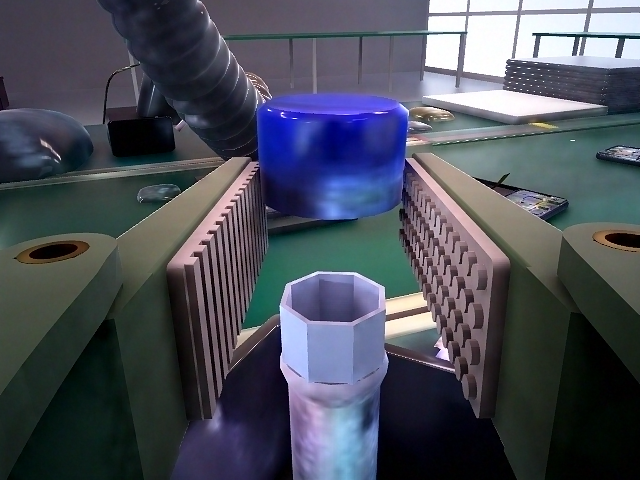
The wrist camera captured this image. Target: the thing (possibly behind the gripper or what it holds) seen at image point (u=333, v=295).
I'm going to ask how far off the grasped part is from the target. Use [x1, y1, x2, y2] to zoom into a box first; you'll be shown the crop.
[120, 50, 490, 420]
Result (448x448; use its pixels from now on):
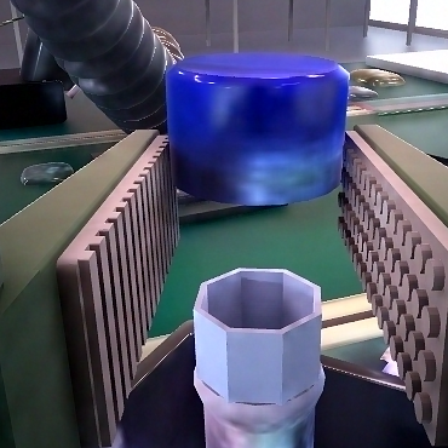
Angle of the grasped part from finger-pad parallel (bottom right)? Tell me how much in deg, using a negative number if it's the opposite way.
-2
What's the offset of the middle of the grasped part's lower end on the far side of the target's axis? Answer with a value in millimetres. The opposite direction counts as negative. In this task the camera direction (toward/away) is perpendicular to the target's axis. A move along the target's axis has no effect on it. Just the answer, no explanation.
1.8
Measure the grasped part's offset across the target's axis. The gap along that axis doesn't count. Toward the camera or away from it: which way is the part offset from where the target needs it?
Away
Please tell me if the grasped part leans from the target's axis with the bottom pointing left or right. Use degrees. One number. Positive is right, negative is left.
-1
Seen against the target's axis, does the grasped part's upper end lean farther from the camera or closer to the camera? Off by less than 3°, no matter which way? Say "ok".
ok
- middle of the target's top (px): (258, 297)
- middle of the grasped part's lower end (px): (255, 174)
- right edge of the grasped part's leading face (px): (341, 175)
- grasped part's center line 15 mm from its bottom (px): (256, 99)
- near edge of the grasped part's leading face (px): (255, 205)
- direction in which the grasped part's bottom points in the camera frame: [0.00, 0.91, 0.41]
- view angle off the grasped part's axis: 71°
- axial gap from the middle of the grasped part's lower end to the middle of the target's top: 27.6 mm
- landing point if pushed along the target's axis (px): (256, 293)
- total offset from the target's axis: 1.9 mm
